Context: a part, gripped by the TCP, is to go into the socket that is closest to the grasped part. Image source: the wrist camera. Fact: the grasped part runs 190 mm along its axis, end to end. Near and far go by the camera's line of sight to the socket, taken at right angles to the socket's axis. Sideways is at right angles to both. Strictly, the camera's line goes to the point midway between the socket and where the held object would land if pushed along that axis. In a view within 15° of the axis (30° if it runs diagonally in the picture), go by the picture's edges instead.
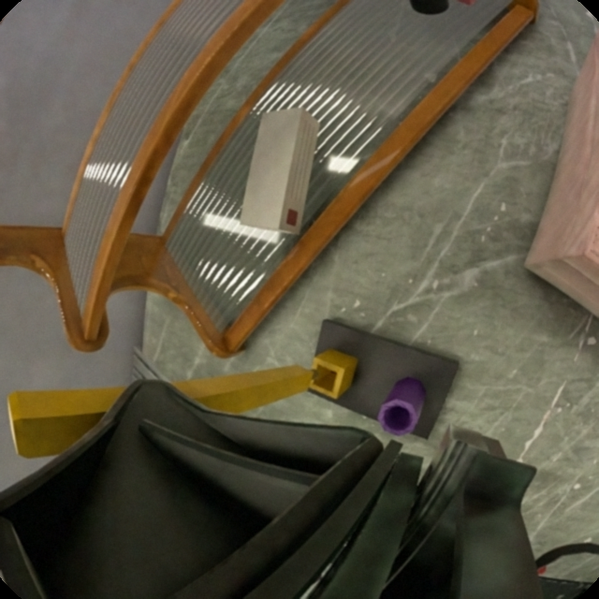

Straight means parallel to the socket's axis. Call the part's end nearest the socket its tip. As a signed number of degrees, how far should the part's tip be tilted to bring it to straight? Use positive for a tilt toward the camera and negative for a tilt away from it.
+8°

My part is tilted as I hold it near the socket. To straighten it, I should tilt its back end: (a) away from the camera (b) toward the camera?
a

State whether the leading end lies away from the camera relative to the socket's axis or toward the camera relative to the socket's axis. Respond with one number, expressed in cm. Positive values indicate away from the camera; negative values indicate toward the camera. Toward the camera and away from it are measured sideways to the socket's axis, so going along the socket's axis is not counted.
+0.31

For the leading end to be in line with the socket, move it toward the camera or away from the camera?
Toward

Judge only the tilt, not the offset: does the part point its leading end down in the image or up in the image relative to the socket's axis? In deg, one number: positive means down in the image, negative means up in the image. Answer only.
+7

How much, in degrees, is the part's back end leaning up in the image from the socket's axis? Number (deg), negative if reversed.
+7
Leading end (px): (315, 373)
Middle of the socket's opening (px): (325, 378)
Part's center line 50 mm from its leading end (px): (280, 383)
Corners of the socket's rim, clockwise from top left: (318, 364), (337, 372), (332, 391), (313, 383)
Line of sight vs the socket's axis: 32 degrees
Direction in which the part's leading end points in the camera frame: [0.47, 0.12, 0.87]
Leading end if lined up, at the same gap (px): (323, 379)
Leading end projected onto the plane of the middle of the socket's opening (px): (317, 372)
